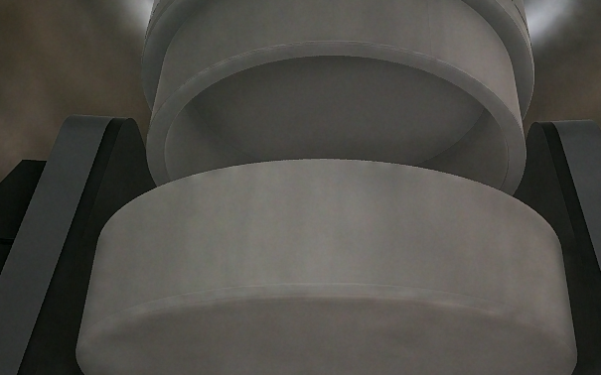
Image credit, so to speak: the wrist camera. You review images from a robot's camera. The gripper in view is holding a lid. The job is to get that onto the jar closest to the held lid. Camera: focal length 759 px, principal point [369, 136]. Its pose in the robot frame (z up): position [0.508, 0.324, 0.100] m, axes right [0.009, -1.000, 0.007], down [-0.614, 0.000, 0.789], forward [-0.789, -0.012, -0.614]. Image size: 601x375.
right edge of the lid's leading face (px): [554, 274]

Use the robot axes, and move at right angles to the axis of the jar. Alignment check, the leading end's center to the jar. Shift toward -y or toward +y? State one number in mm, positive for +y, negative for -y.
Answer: -0.6
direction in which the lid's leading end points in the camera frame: [-0.01, -0.85, 0.53]

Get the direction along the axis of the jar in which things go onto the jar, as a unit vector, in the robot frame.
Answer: [0.00, 0.00, -1.00]
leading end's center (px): [332, 271]

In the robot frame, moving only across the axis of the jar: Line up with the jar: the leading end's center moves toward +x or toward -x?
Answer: +x
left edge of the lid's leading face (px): [104, 268]
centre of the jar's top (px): [337, 174]
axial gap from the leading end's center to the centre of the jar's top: 9.2 mm

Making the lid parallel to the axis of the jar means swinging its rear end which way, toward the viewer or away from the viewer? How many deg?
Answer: toward, 6°

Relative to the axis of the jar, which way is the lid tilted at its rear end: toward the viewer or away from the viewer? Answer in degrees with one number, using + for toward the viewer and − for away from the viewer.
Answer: -6

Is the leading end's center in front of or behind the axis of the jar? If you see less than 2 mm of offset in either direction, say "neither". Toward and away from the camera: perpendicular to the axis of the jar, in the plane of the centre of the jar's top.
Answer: behind
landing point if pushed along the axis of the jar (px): [333, 203]
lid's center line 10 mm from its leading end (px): [330, 359]

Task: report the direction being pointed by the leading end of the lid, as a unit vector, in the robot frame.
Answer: [0.10, 0.00, -1.00]

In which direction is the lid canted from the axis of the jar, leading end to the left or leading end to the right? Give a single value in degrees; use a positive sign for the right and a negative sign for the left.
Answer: 0
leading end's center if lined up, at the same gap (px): [335, 244]
